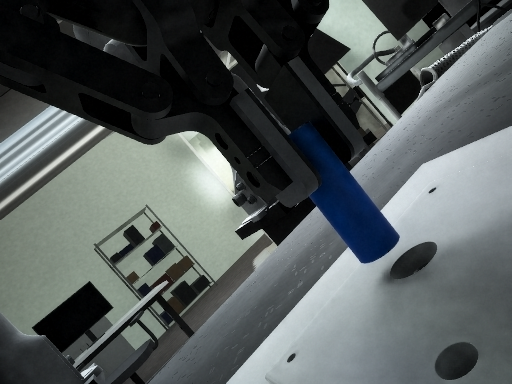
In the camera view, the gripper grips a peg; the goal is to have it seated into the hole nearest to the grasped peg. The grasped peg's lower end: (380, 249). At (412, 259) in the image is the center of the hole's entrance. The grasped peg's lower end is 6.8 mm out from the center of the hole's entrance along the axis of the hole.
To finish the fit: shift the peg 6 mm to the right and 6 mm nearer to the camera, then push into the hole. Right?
Not yet. Swing the peg's tail end 3° to the left and 3° nearer to the camera, pivoting on its bottom. Then make that move, and push it straight in.
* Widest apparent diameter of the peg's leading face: 47 px
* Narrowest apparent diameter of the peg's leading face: 14 px
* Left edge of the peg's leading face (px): (361, 263)
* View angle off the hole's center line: 67°
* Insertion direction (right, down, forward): [0.66, 0.75, 0.02]
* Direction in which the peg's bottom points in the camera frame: [0.61, 0.79, -0.03]
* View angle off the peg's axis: 74°
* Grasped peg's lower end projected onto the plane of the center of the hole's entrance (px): (393, 264)
